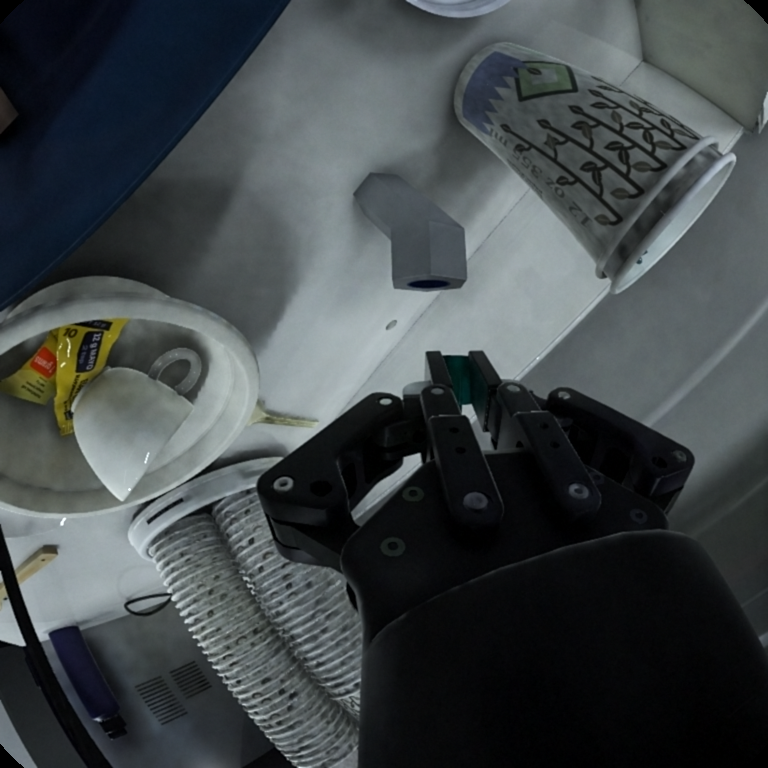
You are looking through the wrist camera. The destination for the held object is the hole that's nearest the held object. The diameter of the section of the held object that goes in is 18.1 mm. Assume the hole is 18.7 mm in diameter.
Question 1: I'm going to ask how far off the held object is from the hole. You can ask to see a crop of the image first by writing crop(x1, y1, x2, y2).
crop(370, 240, 560, 430)
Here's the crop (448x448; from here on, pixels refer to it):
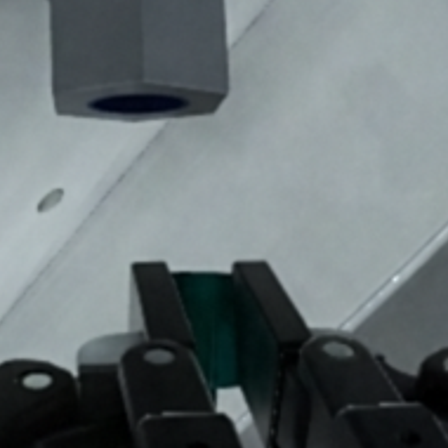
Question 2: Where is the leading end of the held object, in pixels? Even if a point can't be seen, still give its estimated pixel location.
(198, 272)
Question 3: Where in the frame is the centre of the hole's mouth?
(138, 104)
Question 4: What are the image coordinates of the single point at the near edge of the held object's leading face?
(200, 271)
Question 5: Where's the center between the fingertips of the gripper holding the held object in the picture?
(197, 307)
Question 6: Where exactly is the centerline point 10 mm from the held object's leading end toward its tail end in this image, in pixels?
(198, 322)
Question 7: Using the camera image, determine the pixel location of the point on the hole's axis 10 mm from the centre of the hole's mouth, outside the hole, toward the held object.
(140, 152)
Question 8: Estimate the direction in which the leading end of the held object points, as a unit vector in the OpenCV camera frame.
[0.01, -1.00, -0.04]
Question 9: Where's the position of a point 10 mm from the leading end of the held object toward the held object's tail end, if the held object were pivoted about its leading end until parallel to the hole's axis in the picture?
(199, 322)
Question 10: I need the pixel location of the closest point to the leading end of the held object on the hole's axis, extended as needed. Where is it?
(142, 273)
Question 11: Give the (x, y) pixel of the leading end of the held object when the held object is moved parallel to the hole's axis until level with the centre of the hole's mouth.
(194, 105)
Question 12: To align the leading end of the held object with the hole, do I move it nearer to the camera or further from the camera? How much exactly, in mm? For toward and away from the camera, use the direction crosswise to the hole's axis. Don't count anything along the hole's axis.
Hard to tell from this view: probably between 8.0 mm nearer and 2.0 mm further. I'd look again from closer, or from another side.
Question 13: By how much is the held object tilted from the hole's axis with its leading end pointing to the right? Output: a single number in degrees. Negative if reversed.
2
